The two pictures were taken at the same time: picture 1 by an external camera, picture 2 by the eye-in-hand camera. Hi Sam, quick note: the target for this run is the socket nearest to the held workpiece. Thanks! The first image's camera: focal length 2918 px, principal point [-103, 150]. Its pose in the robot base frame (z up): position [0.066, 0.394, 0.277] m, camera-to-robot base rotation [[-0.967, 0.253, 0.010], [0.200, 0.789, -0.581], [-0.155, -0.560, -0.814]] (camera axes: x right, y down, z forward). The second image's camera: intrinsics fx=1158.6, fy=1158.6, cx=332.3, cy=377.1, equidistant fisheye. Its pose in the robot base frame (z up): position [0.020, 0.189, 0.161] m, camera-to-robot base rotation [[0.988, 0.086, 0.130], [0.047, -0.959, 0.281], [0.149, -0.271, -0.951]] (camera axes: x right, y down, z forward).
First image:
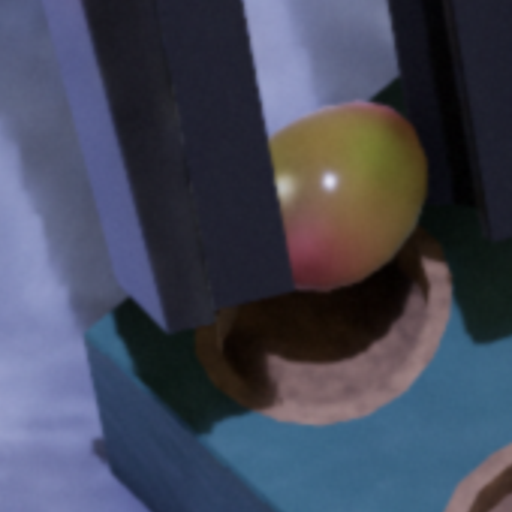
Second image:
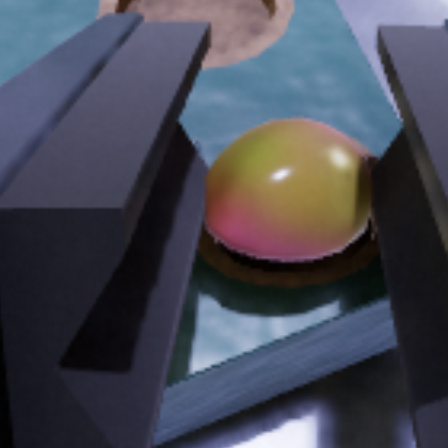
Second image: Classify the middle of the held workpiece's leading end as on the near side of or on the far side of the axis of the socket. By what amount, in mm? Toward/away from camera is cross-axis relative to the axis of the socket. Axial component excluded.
Near side, 5.0 mm
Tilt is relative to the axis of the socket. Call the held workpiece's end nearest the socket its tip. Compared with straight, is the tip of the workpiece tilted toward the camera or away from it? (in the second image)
The tip is tilted 5.6° toward the camera.
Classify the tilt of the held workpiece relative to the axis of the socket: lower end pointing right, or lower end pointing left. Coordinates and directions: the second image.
Left
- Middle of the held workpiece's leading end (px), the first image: [332, 204]
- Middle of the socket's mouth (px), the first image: [325, 310]
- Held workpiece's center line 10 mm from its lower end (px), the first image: [315, 156]
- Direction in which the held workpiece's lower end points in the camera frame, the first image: [0.29, 0.46, 0.84]
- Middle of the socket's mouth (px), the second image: [295, 208]
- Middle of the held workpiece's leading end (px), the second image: [282, 203]
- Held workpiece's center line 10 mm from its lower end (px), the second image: [306, 161]
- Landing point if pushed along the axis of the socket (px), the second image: [272, 240]
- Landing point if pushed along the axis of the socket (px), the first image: [336, 265]
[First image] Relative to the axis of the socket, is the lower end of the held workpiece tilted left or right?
Right
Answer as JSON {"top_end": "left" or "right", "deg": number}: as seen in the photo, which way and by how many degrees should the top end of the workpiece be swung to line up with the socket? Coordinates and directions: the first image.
{"top_end": "right", "deg": 7.6}
